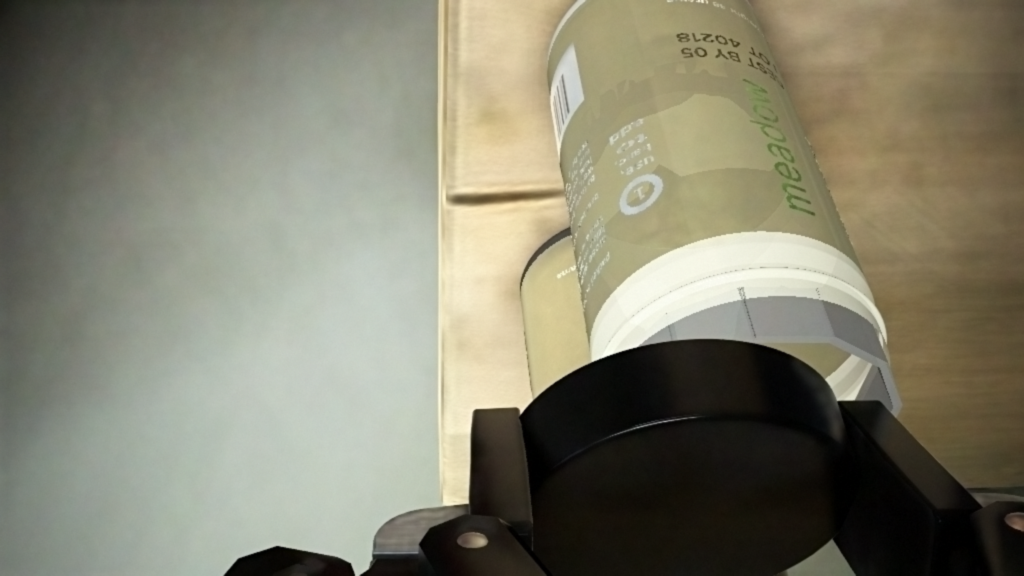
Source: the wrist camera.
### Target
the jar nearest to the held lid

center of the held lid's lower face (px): [671, 445]
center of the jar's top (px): [756, 429]
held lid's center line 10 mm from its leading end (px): [682, 501]
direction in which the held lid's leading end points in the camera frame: [-0.07, -0.72, 0.69]
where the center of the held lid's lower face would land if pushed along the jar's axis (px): [668, 432]

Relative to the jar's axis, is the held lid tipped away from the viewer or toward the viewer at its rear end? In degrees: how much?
0°

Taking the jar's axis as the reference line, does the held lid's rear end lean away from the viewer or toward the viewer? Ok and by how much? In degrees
0°

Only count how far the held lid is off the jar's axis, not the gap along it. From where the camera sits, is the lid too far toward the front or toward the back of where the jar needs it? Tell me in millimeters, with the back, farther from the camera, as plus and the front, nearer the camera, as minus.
-4 mm

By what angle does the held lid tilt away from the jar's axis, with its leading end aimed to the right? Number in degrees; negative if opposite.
0

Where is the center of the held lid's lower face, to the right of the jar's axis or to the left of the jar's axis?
left

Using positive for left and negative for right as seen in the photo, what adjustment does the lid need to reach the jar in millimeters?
-13 mm
